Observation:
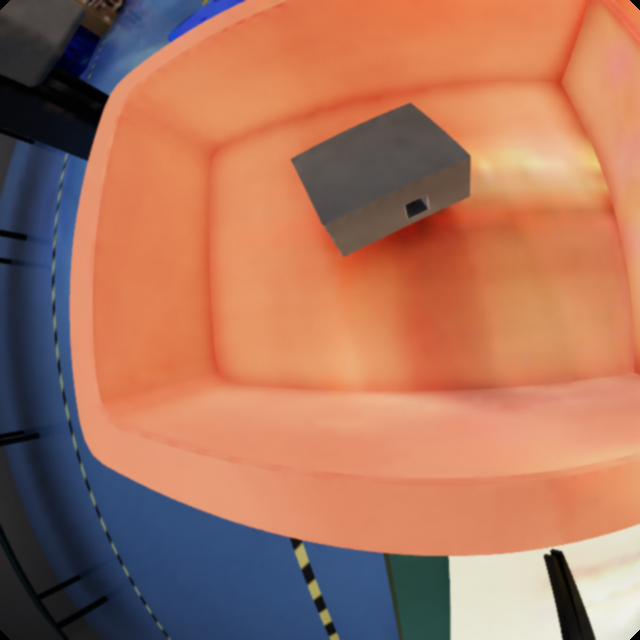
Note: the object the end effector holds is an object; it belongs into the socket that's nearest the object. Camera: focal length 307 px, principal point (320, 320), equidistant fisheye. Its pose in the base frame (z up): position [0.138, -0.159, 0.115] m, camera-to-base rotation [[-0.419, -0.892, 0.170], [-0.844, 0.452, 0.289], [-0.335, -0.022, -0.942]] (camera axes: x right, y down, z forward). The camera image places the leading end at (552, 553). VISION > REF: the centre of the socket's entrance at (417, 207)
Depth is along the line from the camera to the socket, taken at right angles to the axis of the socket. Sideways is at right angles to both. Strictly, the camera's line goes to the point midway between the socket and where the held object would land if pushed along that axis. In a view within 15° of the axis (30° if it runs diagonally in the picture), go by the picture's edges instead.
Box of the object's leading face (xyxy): [542, 548, 562, 558]
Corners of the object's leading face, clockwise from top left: (542, 555), (552, 548), (562, 550), (552, 558)
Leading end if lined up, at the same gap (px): (573, 541)
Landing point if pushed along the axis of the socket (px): (399, 215)
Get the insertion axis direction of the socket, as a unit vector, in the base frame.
[0.96, 0.00, -0.27]
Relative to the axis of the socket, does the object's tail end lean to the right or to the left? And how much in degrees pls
Right, 5.2°
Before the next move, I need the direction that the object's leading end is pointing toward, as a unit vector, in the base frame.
[0.91, 0.07, -0.40]
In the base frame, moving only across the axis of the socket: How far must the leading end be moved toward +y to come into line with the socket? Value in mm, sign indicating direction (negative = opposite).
-5.6
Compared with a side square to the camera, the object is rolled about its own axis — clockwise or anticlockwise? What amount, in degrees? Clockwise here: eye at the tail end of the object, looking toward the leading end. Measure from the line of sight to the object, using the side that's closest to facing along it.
Clockwise, 23.1°
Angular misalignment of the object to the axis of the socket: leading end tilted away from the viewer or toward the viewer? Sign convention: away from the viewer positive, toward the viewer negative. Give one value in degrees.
7.0
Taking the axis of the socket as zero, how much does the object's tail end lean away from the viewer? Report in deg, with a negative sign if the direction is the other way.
-7.0
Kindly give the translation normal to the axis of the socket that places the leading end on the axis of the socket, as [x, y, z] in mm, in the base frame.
[-0.2, -5.6, -0.5]
